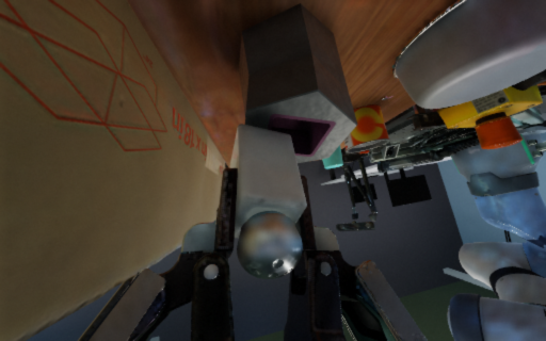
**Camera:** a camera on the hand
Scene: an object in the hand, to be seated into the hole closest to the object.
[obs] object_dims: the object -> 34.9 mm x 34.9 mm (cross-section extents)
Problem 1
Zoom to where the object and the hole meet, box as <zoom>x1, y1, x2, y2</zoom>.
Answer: <zoom>170, 50, 440, 320</zoom>
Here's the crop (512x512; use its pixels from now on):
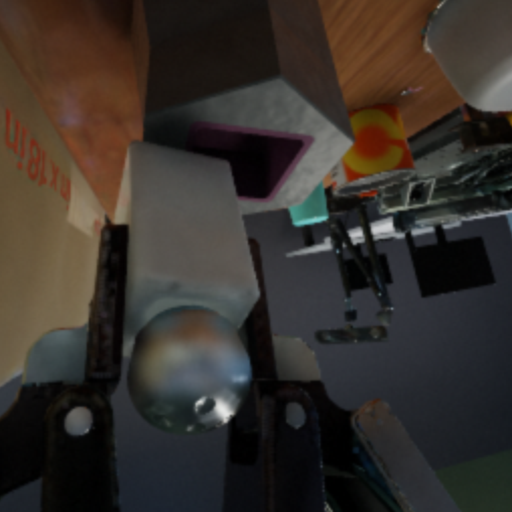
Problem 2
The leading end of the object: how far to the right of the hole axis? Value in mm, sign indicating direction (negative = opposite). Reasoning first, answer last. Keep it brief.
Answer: Leading end at (169, 192), hole at (237, 168)
Gap along the axis ≈ 10.5 mm
Pushed straight in, it lands at (170, 168)
Its miss has a component of 67.3 px left
Scale that way ≈ 2.66 px/mm
Offset = 67.3 / 2.66 = 25.3 mm
Answer: -25.3
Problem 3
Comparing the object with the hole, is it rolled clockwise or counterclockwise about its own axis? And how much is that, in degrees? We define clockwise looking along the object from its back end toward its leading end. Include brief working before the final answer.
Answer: Across its leading end, its midline runs from (120, 182) to (214, 200)
Matched to the hole, that would run from (120, 188) to (216, 195)
So it's rolled about 8° clockwise
Answer: 8° clockwise
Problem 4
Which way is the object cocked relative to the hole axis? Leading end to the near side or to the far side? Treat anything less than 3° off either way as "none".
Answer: Far side
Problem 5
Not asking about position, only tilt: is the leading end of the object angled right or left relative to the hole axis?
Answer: Left
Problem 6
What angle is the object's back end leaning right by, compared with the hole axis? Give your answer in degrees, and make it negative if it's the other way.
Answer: 7
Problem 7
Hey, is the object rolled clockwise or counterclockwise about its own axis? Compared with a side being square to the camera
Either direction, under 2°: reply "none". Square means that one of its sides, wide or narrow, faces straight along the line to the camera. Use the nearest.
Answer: Clockwise
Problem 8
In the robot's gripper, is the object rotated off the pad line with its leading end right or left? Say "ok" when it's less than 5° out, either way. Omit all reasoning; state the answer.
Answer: ok
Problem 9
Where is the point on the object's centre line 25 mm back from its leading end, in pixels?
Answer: (174, 237)
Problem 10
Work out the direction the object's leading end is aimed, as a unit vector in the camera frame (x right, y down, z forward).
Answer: [-0.12, -0.63, 0.77]
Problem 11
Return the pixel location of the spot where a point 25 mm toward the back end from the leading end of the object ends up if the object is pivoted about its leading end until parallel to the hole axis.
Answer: (167, 256)
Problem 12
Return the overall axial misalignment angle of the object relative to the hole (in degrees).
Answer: 24
